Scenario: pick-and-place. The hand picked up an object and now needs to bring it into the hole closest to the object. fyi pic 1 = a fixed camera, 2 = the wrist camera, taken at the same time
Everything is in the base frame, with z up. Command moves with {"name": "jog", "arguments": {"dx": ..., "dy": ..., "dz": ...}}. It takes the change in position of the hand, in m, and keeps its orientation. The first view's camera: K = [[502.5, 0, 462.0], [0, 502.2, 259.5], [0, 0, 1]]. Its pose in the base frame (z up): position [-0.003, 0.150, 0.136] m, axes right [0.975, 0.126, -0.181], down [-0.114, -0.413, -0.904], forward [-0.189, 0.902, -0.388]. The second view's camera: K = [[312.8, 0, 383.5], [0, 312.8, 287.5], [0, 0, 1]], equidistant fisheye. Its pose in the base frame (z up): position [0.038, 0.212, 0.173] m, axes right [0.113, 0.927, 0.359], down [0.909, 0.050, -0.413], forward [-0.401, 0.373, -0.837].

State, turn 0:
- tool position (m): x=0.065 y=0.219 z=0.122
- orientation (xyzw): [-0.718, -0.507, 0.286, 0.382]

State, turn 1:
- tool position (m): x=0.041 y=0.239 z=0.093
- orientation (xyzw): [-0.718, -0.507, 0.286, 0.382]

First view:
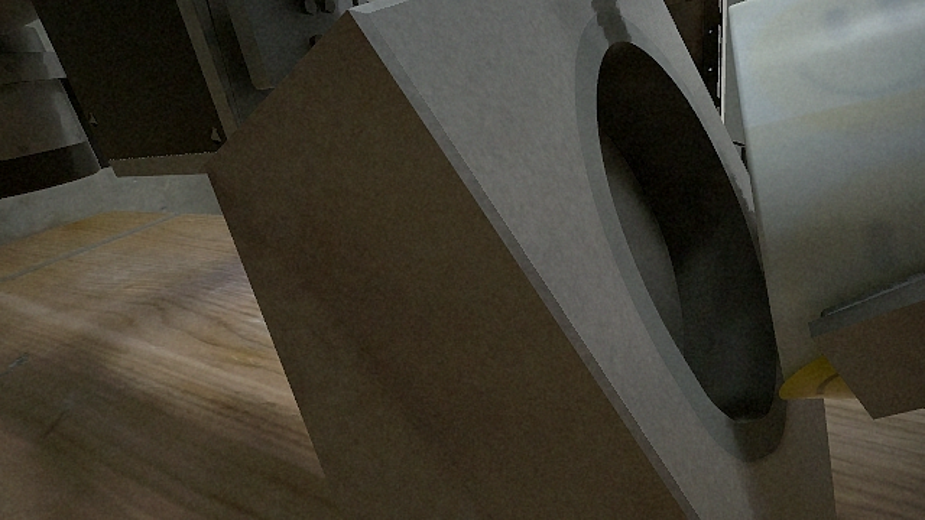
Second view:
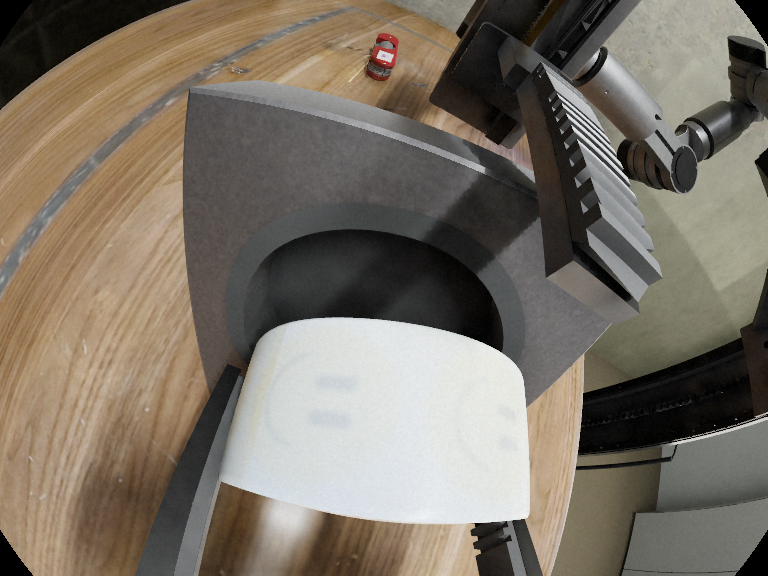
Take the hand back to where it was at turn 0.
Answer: {"name": "jog", "arguments": {"dx": 0.024, "dy": -0.020, "dz": 0.029}}

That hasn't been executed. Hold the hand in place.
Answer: {"name": "jog", "arguments": {"dx": 0.000, "dy": 0.000, "dz": 0.000}}

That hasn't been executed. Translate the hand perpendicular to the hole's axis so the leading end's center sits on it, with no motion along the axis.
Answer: {"name": "jog", "arguments": {"dx": -0.004, "dy": -0.006, "dz": 0.003}}
